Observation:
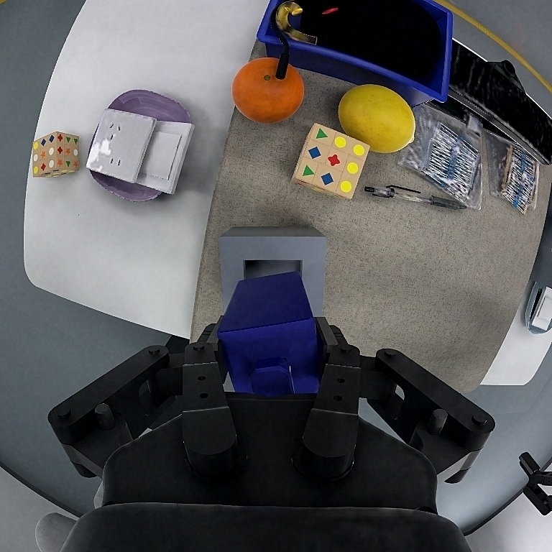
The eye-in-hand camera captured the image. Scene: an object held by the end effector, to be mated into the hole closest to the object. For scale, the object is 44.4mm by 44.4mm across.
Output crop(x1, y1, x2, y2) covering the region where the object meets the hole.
crop(150, 240, 350, 440)
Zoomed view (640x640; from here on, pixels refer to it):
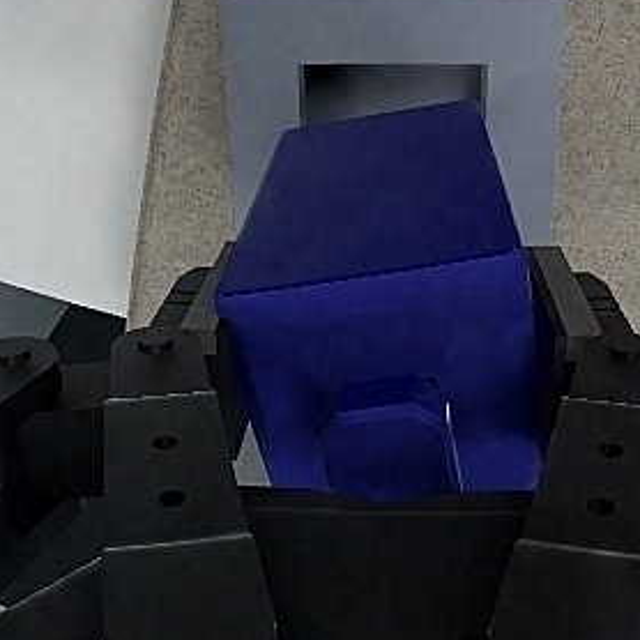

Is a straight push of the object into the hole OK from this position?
Not yet. Twist the object 10° clockwise, as seen from its rear end. Then push it straight in.

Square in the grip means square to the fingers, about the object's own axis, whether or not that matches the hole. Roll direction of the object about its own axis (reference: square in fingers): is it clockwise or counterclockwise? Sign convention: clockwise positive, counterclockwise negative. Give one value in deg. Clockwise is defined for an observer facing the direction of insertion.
-11
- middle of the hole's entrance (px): (392, 153)
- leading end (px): (395, 204)
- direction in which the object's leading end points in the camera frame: [0.00, -0.29, 0.96]
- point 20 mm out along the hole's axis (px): (392, 180)
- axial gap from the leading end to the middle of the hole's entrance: 34.6 mm
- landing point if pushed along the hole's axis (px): (395, 154)
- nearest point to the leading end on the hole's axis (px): (392, 203)
